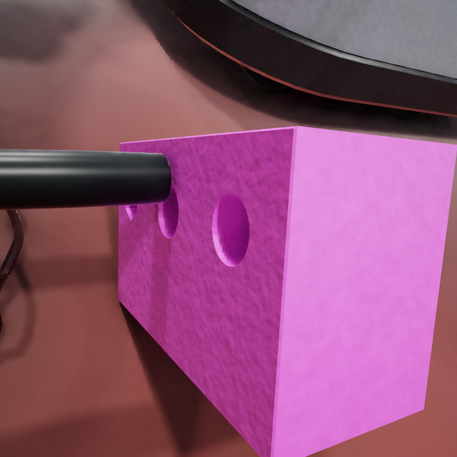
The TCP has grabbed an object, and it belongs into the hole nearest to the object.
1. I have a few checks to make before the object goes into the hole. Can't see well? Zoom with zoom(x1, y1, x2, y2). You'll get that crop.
zoom(0, 40, 250, 290)
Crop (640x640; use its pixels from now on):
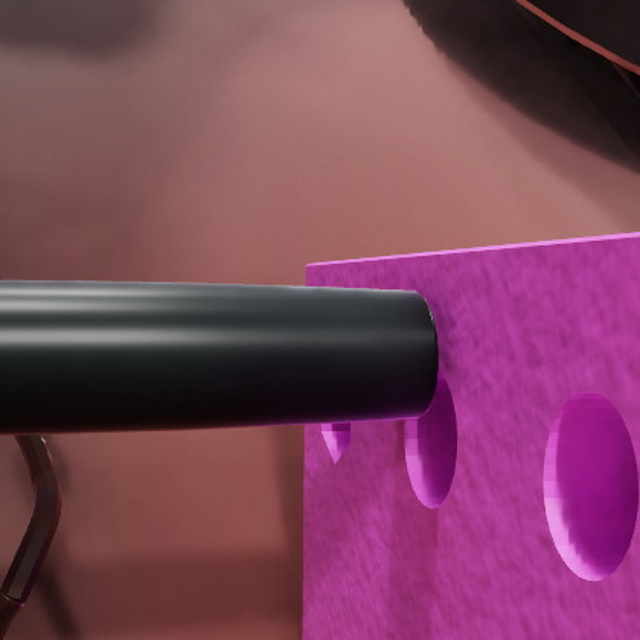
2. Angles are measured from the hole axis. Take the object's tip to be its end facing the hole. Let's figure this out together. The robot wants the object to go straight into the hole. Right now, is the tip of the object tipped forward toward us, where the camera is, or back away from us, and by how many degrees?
Forward toward us, 3 degrees.
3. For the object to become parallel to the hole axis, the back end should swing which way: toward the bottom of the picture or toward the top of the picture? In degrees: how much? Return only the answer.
Up, 2°
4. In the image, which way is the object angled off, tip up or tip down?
Tip up
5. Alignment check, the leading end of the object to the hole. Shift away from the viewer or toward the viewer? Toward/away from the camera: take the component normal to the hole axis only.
Toward
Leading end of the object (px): (418, 354)
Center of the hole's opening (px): (429, 437)
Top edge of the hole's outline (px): (429, 366)
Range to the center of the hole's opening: 16.4 cm
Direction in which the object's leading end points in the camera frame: [0.89, -0.06, 0.46]
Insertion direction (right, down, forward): [0.87, -0.03, 0.50]
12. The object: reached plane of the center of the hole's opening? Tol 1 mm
Yes
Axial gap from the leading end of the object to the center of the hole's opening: 0.7 mm
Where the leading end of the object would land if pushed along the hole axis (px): (422, 355)
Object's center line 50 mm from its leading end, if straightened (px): (58, 343)
